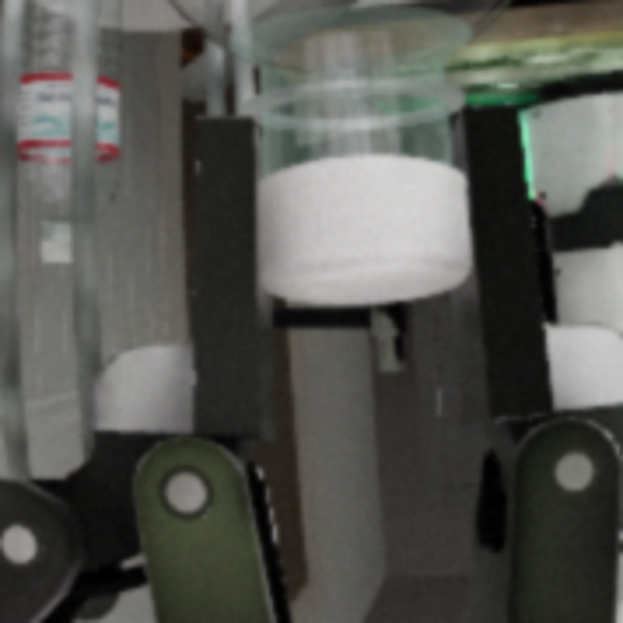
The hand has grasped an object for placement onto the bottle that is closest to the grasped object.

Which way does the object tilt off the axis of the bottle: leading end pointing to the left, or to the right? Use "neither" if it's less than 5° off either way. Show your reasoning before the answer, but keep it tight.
Leading end at (361, 196)
10 mm back along its center line: (365, 274)
If it were straight, that would be at (366, 276)
The difference has a component of 0.5 px to the left
At about 8.18 px/mm, that's 0.5 / 8.18 = 0.1 mm
Its back end leans asin(0.1 / 10) = 1° that way, so its leading end points to the right
Final answer: neither
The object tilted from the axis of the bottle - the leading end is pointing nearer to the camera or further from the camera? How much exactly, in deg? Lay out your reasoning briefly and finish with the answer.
If it were straight, the object would be seen about 85° from end-on
It's seen about 71° from end-on
Its back end leans 85 - 71 = 14° nearer to the camera, so its leading end points further from the camera
Final answer: Further, 14°
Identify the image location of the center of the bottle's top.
(354, 114)
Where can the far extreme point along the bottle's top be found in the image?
(355, 132)
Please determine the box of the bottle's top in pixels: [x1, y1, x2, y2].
[242, 89, 464, 132]
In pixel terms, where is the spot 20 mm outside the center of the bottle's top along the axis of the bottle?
(364, 272)
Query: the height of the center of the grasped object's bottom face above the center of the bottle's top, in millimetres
10.6 mm
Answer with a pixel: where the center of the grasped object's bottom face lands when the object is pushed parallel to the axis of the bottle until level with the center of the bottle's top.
(356, 114)
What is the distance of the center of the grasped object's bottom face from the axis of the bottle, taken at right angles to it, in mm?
0.2 mm
